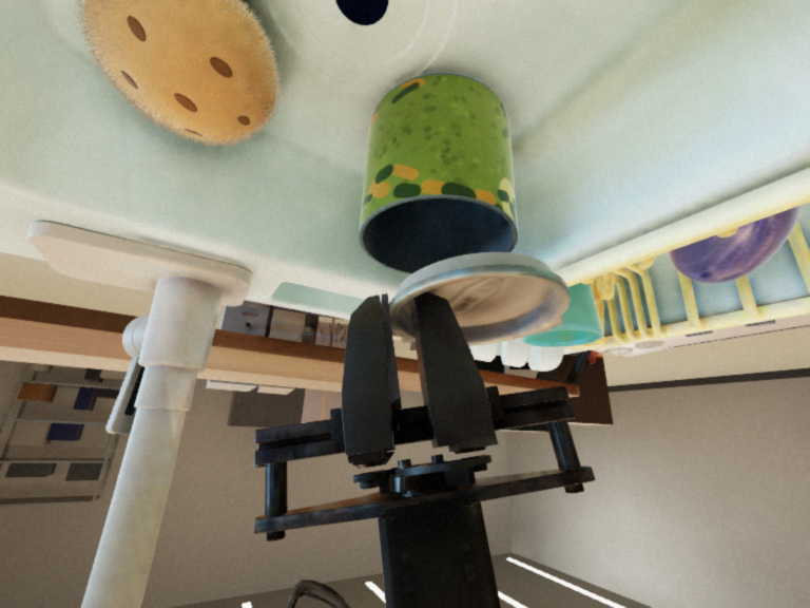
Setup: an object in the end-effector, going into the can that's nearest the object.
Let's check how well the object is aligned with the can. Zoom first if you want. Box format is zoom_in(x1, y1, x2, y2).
zoom_in(270, 100, 630, 460)
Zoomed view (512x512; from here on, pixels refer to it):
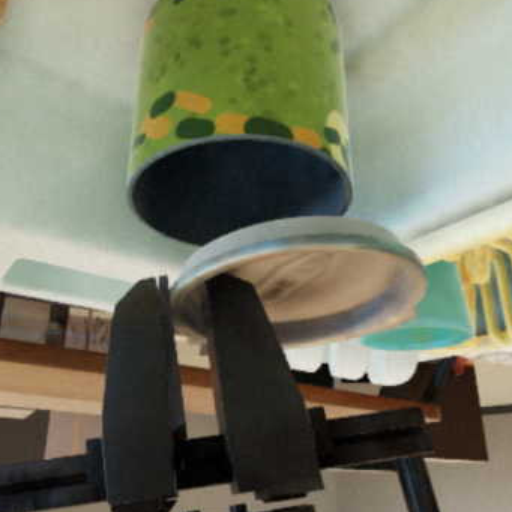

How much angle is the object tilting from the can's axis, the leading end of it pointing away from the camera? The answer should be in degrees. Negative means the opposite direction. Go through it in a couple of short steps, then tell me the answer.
If it were straight, the object would be seen about 68° from end-on
It's seen about 64° from end-on
Its tail end leans 68 - 64 = 4° nearer to the camera, so its leading end points further from the camera
Answer: 4

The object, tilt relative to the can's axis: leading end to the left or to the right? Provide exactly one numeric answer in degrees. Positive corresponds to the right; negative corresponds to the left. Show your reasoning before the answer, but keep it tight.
Leading end at (289, 277)
10 mm back along its center line: (294, 312)
If it were straight, that would be at (290, 313)
The difference has a component of 3.9 px to the right
At about 3.97 px/mm, that's 3.9 / 3.97 = 1.0 mm
Its tail end leans asin(1.0 / 10) = 6° that way, so its leading end points to the left
Answer: -6
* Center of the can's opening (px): (237, 205)
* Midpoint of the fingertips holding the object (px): (185, 291)
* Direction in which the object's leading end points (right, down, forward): [-0.05, -0.90, 0.43]
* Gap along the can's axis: 22.7 mm
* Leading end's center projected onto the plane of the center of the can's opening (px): (287, 201)
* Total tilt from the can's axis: 7°
